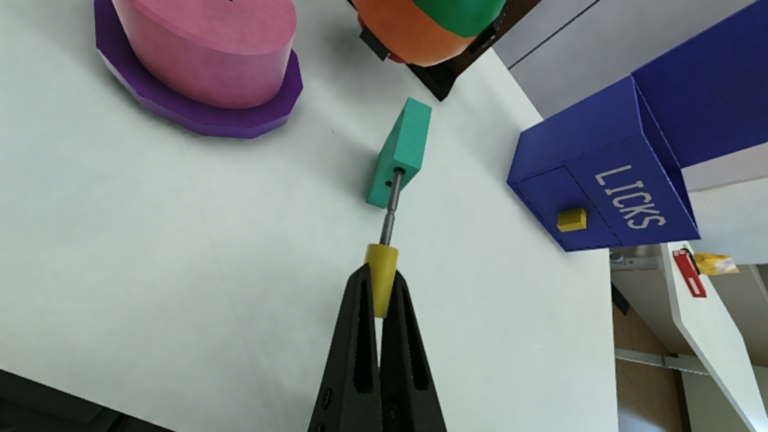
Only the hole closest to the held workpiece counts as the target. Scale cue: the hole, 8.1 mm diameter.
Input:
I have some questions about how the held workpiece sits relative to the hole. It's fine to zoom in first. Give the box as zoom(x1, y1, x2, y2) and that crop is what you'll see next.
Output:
zoom(360, 150, 460, 250)
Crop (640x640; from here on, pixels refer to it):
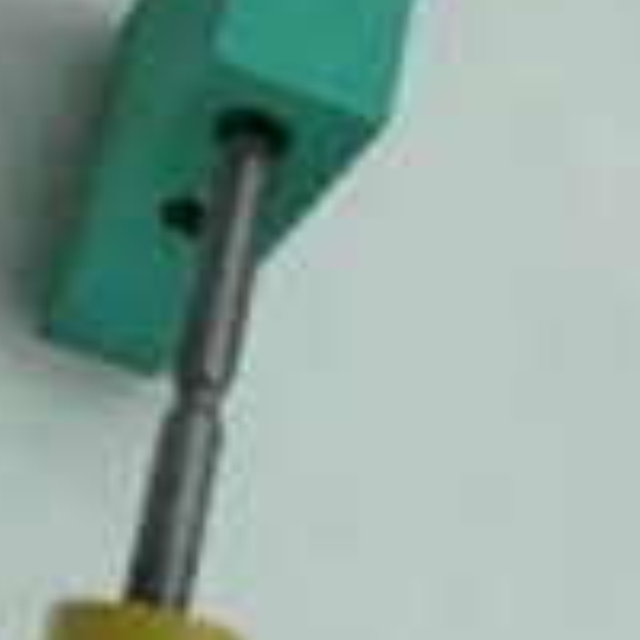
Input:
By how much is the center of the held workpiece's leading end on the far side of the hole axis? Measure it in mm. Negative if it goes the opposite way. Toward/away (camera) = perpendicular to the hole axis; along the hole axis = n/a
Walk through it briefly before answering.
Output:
Leading end at (251, 139), hole at (251, 135)
Gap along the axis ≈ 1.0 mm
Pushed straight in, it lands at (253, 131)
Its miss has a component of 4.3 px towards the camera
Scale that way ≈ 6.01 px/mm
Offset = 4.3 / 6.01 = 0.7 mm
So: -0.7
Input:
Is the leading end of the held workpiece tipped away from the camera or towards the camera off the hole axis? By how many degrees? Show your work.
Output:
If it were straight, the held workpiece would be seen about 56° from end-on
It's seen about 63° from end-on
Its rear end leans 63 - 56 = 7° away from the camera, so its leading end points towards the camera
So: towards, 7 deg
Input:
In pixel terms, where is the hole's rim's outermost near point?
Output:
(257, 110)
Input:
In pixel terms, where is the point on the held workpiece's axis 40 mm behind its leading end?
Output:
(168, 539)
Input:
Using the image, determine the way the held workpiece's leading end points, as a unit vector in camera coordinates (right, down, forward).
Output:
[0.20, -0.94, 0.28]
